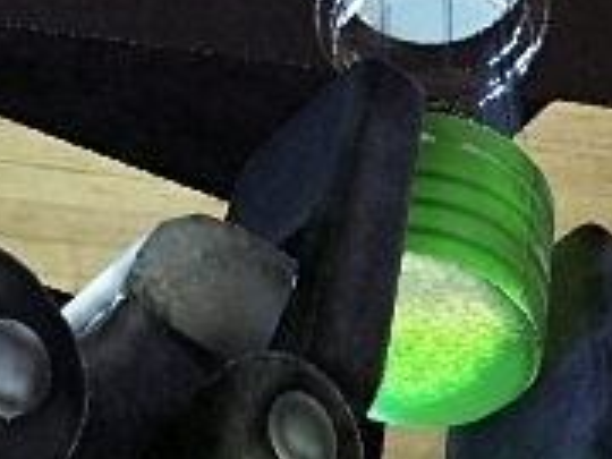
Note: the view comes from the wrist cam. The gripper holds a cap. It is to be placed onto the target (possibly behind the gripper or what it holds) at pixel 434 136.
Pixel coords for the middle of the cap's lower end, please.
(431, 200)

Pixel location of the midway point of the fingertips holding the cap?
(445, 203)

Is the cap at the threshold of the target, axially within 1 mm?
no

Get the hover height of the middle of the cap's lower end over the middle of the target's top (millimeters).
8.3 mm

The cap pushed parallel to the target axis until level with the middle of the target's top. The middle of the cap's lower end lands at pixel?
(431, 142)

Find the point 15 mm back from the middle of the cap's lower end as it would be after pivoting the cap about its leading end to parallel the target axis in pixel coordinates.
(433, 325)

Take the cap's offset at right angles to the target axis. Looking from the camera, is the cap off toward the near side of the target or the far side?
Far side

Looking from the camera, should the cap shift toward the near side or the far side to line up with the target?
Near side

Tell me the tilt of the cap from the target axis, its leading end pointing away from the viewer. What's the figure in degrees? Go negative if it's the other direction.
-0.1

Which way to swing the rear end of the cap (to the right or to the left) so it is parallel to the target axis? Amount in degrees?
right, 9.0°

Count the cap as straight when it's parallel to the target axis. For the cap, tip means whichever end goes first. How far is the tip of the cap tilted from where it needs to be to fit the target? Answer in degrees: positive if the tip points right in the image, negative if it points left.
+9.0°
